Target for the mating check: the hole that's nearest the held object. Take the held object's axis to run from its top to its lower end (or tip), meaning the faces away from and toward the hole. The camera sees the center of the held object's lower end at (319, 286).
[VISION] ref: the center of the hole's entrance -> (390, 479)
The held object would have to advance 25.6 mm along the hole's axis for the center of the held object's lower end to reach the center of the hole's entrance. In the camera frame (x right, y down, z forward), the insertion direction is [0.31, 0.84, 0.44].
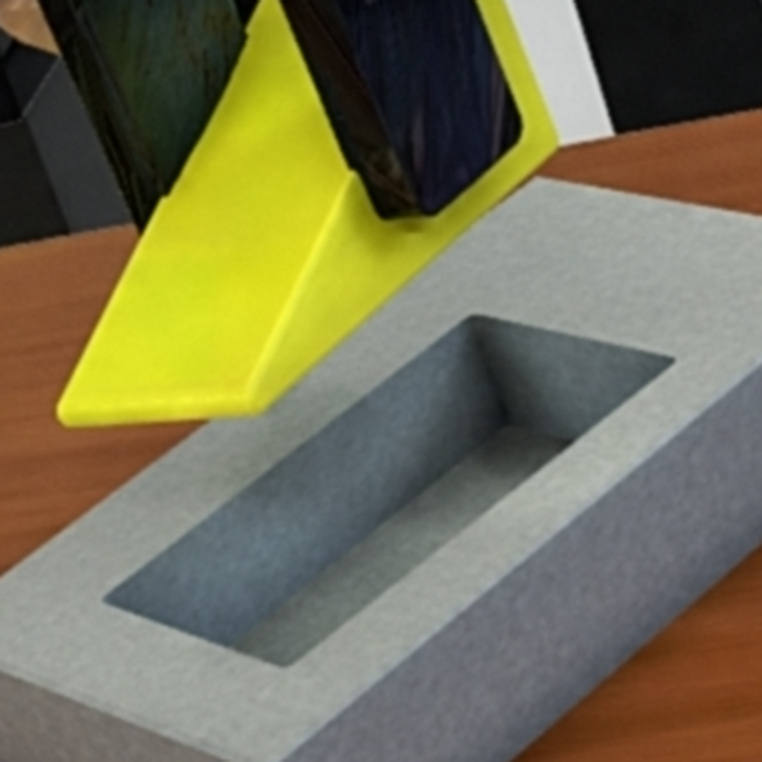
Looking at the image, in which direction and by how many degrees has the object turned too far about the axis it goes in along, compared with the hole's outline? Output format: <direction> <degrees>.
counterclockwise 11

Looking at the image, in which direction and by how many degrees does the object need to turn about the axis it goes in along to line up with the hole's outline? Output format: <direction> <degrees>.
clockwise 11

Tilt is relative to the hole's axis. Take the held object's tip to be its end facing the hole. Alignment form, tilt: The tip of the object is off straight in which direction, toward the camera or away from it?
The tip is off straight by 7° toward the camera.

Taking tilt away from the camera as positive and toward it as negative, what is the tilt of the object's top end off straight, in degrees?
+7°
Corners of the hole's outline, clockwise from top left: (96, 601), (473, 312), (679, 358), (293, 671)
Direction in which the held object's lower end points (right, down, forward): [0.39, 0.86, 0.32]
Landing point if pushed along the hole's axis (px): (385, 480)
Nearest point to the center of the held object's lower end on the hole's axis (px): (324, 285)
